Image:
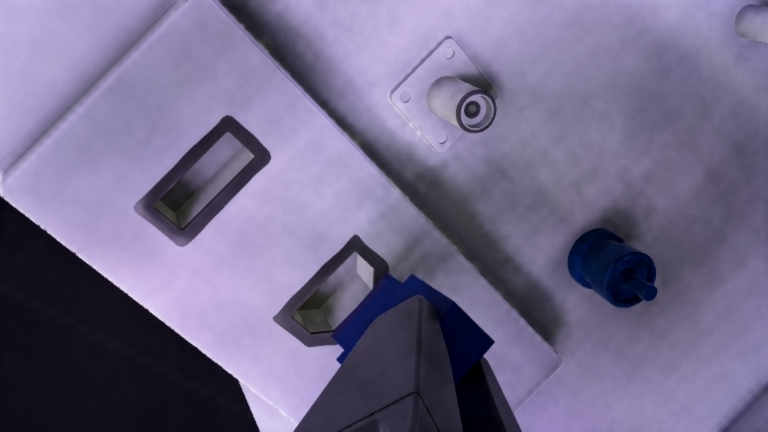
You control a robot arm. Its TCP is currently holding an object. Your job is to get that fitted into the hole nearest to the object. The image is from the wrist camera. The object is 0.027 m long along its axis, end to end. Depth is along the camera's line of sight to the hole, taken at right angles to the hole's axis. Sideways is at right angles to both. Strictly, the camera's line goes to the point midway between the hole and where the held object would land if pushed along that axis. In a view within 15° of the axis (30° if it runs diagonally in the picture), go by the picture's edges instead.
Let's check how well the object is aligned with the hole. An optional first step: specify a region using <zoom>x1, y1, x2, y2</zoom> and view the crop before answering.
<zoom>230, 190, 460, 420</zoom>
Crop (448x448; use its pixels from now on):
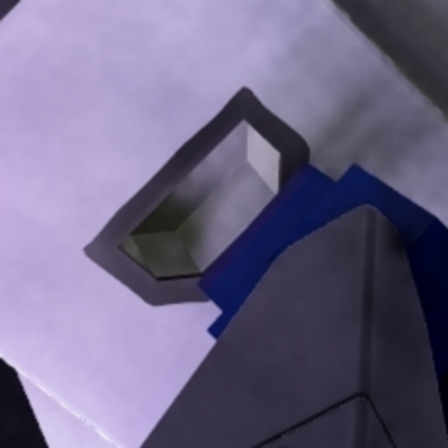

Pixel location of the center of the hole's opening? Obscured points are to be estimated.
(212, 209)

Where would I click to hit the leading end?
(276, 245)

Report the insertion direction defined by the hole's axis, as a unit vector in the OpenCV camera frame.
[-0.33, -0.32, 0.89]

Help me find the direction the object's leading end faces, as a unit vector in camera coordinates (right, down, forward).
[-0.41, -0.23, 0.88]

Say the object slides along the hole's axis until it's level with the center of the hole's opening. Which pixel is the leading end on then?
(250, 211)

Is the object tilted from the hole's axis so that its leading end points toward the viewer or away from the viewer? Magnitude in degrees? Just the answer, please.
Away, 1.3 degrees

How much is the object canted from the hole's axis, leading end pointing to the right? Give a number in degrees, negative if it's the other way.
-6.7

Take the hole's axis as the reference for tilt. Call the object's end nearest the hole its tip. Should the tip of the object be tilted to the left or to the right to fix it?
The tip should be tilted to the right.

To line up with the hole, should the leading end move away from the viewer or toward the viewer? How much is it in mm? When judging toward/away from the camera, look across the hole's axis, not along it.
Toward, 3.0 mm

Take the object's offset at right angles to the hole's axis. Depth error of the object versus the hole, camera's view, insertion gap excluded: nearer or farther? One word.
farther

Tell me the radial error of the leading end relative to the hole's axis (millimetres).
4.3 mm
